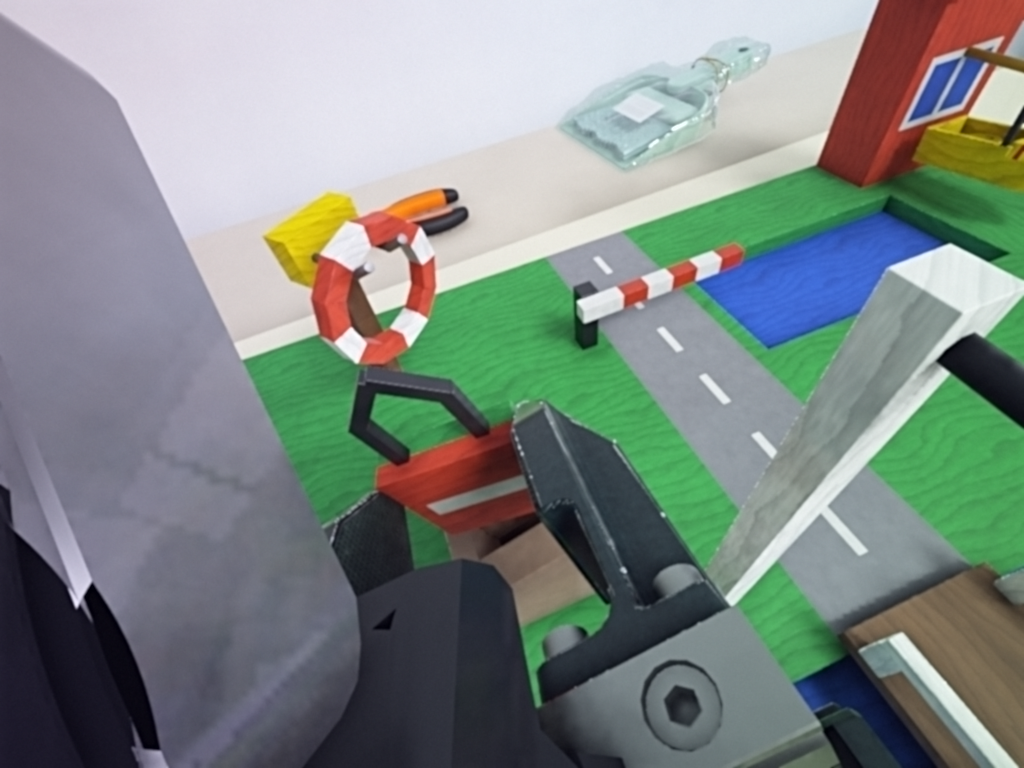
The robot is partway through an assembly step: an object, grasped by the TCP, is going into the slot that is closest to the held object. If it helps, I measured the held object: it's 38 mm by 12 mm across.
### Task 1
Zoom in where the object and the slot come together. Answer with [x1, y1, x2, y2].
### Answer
[250, 280, 670, 700]
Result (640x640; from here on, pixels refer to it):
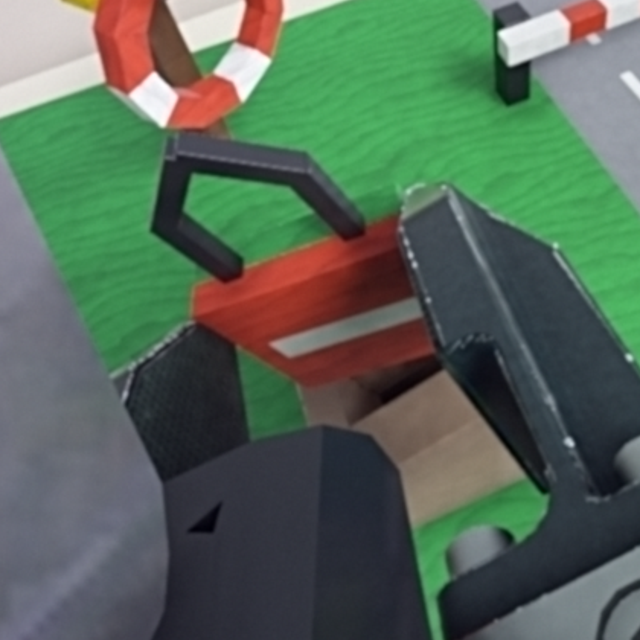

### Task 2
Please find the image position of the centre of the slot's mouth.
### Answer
[414, 352]

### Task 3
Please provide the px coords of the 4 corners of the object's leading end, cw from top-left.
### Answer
[306, 334], [473, 281], [485, 338], [307, 390]

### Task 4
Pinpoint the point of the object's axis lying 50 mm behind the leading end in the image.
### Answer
[249, 212]

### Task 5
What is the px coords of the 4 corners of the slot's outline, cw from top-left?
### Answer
[331, 371], [478, 279], [506, 331], [348, 427]

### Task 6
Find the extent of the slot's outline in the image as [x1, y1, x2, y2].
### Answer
[331, 279, 506, 427]

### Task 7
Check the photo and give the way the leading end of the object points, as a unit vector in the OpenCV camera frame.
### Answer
[0.40, 0.55, 0.73]

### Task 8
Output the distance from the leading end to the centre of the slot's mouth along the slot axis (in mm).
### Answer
12.6 mm

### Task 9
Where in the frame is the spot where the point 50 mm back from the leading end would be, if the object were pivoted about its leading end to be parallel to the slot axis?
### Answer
[230, 237]

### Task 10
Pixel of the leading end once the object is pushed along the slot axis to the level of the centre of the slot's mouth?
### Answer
[417, 353]

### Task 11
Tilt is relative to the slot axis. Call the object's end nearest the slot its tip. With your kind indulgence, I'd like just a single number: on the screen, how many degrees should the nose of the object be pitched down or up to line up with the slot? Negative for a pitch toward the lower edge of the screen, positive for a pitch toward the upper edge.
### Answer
+5°

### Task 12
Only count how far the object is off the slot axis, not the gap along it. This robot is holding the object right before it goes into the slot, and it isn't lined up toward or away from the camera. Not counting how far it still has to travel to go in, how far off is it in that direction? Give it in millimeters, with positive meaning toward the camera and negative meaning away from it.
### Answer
+0.8 mm

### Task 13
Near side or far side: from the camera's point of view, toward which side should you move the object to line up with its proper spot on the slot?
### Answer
Far side

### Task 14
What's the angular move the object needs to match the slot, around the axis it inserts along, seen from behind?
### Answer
14 degrees counterclockwise

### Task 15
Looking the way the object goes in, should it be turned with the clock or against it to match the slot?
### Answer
Against it

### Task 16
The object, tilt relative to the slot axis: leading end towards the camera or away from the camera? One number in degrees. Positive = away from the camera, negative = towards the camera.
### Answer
0

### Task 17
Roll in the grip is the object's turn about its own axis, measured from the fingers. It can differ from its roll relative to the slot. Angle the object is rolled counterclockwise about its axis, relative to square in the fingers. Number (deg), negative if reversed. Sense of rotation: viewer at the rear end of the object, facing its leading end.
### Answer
-12

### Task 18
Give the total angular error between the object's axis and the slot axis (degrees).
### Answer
5°
